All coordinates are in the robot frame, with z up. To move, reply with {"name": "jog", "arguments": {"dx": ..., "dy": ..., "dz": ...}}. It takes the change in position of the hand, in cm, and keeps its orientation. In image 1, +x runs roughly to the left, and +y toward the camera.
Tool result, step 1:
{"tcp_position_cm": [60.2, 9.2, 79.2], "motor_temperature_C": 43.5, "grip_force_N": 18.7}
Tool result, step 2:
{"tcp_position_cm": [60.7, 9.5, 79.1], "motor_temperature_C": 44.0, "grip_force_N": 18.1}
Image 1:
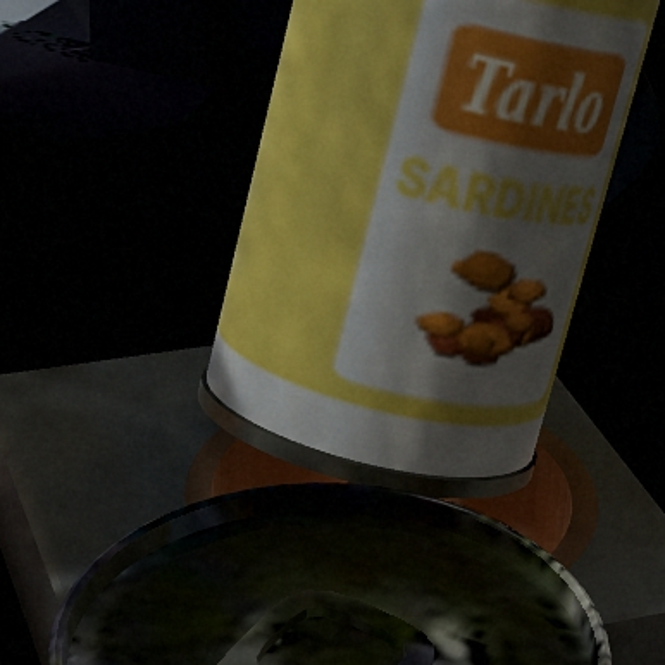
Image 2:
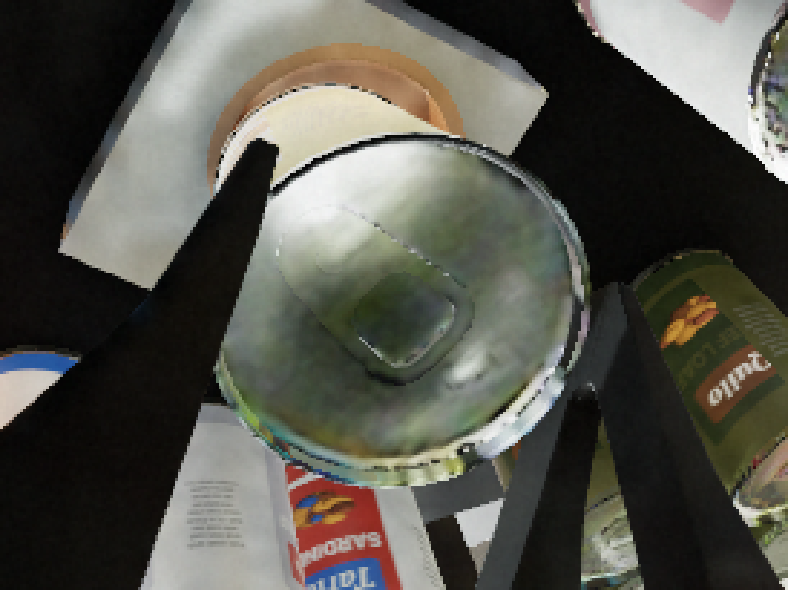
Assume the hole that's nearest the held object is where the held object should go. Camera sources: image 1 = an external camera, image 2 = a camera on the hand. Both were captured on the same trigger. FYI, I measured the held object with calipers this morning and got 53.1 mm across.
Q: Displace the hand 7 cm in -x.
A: {"name": "jog", "arguments": {"dx": -7.0, "dy": 0.0, "dz": 0.0}}
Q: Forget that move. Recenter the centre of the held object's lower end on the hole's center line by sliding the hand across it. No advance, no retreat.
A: {"name": "jog", "arguments": {"dx": -0.5, "dy": 0.1, "dz": 0.0}}
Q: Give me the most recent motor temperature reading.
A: 44.0 C
